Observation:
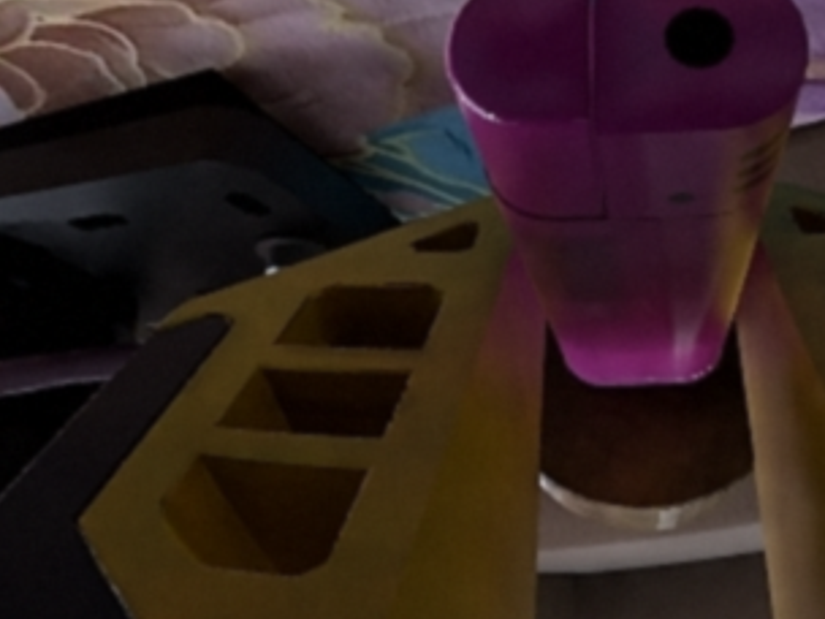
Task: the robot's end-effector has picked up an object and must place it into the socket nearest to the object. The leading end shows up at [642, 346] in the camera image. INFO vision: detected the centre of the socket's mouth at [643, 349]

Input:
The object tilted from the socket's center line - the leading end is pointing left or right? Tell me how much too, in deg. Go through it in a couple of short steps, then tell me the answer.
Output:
Leading end at [642, 346]
50 mm back along its center line: [635, 222]
If it were straight, that would be at [639, 188]
The difference has a component of 4.4 px left
At about 12.31 px/mm, that's 4.4 / 12.31 = 0.4 mm
Its back end leans asin(0.4 / 50) = 0° that way
Answer: 0°

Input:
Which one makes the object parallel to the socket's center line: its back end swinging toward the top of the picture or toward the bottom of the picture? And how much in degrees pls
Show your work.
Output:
Leading end at [642, 346]
50 mm back along its center line: [635, 222]
If it were straight, that would be at [639, 188]
The difference has a component of 33.4 px toward the bottom of the picture
At about 11.17 px/mm, that's 33.4 / 11.17 = 3.0 mm
Its back end leans asin(3.0 / 50) = 3° that way, so its leading end points toward the top of the picture
Answer: 3° up
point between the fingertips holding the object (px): [636, 230]
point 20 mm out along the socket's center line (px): [642, 304]

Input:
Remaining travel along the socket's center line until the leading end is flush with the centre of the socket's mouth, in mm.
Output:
Can't tell exactly from nearly end-on: roughly 0 to 14 mm. A side view would help.
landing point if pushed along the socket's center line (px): [643, 352]
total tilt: 3°
